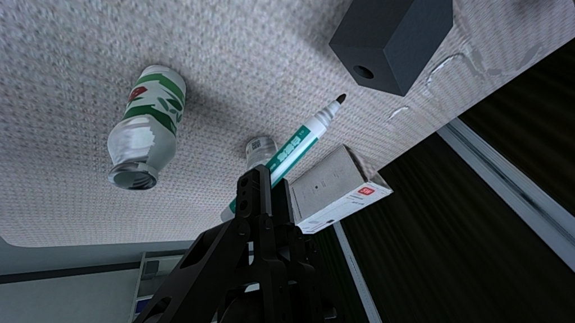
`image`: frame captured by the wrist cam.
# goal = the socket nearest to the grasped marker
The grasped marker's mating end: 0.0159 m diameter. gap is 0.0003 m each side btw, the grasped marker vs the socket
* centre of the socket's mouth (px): [363, 72]
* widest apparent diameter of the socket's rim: 23 px
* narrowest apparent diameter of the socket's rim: 9 px
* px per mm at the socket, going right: 1.4
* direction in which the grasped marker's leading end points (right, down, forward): [0.68, -0.73, -0.11]
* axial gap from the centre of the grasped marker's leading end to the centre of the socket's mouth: 21.1 mm
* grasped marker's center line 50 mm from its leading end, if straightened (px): [308, 154]
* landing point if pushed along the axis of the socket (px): [362, 66]
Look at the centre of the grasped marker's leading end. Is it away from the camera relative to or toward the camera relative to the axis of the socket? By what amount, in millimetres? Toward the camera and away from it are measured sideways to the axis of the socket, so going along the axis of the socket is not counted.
toward, 8.5 mm
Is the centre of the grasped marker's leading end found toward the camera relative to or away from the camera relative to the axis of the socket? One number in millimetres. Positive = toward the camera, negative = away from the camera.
8.5
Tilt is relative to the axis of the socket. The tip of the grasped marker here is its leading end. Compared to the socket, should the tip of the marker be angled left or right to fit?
Left.
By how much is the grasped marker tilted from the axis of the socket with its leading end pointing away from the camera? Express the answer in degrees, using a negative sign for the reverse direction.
6
